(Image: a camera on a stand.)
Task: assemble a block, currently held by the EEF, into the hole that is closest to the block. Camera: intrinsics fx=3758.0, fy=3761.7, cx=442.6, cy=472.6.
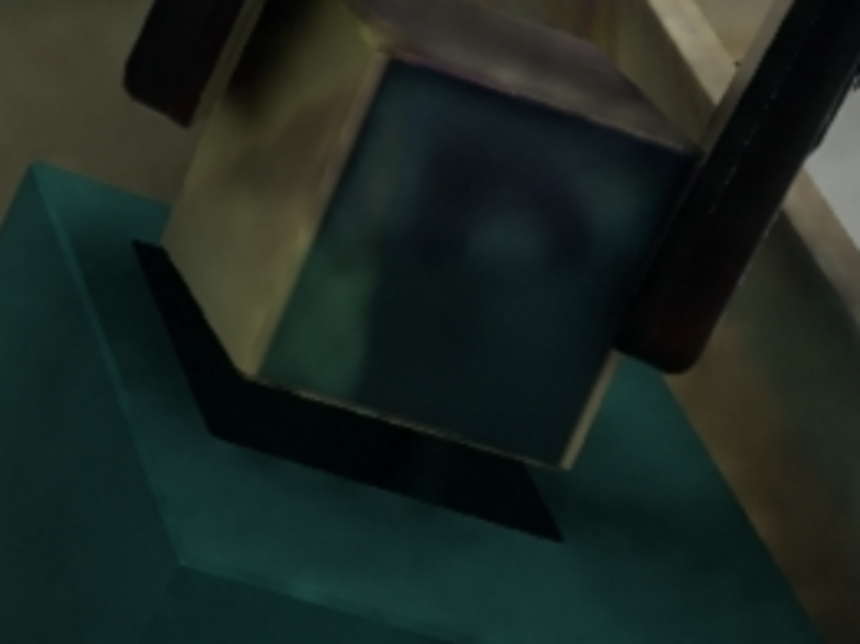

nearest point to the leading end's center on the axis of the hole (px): (366, 345)
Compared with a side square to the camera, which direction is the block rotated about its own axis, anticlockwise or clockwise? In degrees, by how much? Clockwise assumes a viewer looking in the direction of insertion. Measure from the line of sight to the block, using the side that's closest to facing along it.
23 deg anticlockwise
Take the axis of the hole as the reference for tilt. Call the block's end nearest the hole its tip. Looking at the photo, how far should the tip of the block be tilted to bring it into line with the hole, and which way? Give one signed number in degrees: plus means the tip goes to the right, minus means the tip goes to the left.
-5°
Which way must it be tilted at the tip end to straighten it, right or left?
left
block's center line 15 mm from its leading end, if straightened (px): (442, 199)
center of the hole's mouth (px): (344, 388)
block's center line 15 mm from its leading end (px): (431, 188)
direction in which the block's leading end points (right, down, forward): [-0.39, 0.88, 0.29]
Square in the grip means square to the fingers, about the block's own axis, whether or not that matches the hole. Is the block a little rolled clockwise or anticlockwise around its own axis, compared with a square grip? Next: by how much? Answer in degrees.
25 deg anticlockwise
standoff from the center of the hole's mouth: 4.2 mm
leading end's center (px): (358, 357)
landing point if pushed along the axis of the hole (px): (336, 400)
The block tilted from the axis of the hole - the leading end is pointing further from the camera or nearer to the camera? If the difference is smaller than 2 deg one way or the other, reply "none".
nearer
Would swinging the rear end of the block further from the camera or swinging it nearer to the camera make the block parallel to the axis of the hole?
nearer
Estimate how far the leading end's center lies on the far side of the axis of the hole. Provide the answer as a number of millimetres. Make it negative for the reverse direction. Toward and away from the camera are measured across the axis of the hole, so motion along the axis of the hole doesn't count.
-3.1
